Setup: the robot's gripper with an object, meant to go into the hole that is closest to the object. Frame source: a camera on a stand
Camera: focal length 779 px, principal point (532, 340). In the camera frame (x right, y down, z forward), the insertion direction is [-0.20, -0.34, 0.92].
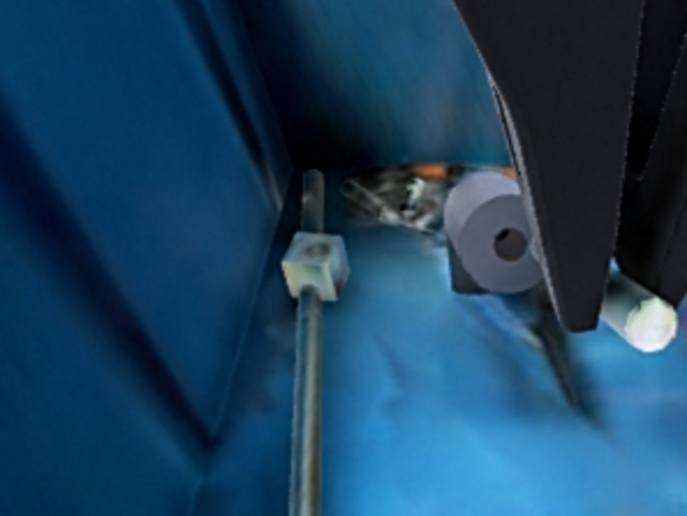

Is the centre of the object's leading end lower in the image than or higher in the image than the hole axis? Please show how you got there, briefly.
Leading end at (546, 245), hole at (510, 244)
Gap along the axis ≈ 25.2 mm
Pushed straight in, it lands at (515, 213)
Its miss has a component of 30.7 px up in the image
Scale that way ≈ 5.48 px/mm
Offset = 30.7 / 5.48 = 5.6 mm
Final answer: higher
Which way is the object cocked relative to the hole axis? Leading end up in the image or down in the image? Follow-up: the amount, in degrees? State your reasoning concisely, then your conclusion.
Leading end at (546, 245)
30 mm back along its center line: (602, 288)
If it were straight, that would be at (604, 304)
The difference has a component of 16.5 px up in the image
At about 8.45 px/mm, that's 16.5 / 8.45 = 2.0 mm
Its rear end leans asin(2.0 / 30) = 4° that way, so its leading end points down in the image
Final answer: down, 4°
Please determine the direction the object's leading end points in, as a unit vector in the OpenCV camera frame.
[-0.19, -0.27, 0.94]
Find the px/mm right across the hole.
5.4
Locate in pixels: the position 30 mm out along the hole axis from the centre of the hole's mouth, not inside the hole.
(546, 290)
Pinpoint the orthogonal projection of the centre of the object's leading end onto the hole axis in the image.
(539, 282)
